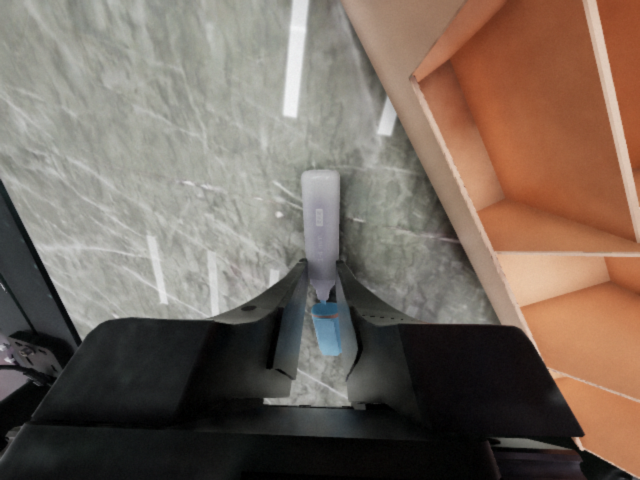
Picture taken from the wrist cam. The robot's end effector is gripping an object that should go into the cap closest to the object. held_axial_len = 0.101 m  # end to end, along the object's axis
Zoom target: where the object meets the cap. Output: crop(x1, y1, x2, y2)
crop(270, 250, 370, 350)
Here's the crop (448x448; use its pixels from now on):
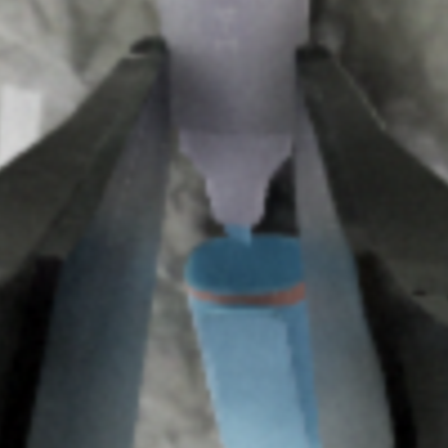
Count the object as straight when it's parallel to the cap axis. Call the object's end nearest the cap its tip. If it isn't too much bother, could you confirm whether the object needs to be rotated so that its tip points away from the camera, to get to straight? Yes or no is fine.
No
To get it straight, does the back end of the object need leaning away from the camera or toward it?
Away from the camera
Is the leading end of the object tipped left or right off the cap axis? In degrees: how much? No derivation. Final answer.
Left, 8°
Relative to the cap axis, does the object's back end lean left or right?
Right
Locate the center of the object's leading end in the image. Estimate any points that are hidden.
(243, 241)
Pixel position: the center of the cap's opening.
(247, 262)
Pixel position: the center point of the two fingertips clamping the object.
(232, 14)
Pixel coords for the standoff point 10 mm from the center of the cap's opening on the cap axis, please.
(238, 218)
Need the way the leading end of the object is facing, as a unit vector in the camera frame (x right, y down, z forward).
[0.02, 0.91, 0.41]
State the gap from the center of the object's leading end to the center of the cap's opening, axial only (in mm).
5.1 mm
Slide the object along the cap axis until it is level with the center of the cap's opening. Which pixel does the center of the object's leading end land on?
(247, 263)
